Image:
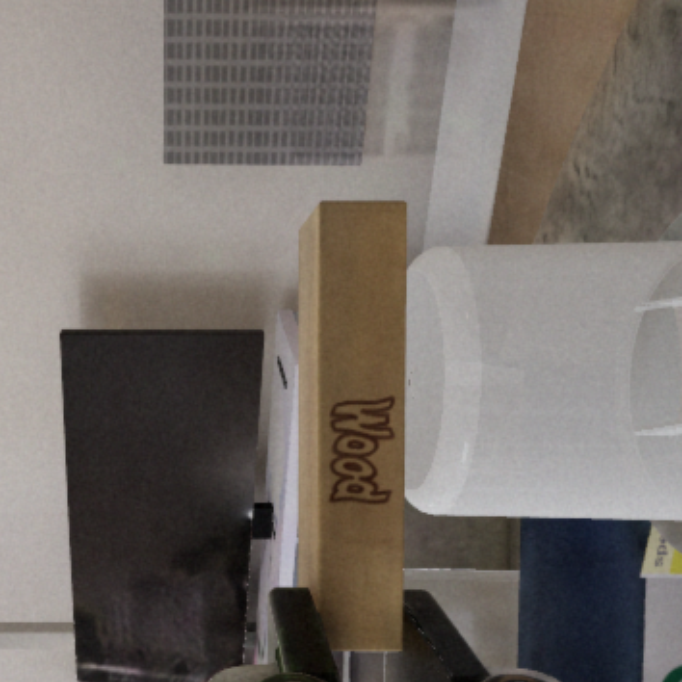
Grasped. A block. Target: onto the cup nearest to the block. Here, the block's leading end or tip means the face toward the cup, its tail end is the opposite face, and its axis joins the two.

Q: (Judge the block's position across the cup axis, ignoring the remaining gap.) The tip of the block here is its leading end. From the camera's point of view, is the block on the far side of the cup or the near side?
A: The far side
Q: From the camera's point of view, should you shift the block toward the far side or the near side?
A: The near side
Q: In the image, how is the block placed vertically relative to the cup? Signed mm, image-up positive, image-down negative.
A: -7.9 mm
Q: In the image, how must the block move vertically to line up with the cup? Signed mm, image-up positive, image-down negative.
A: +7.9 mm
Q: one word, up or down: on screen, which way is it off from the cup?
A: down
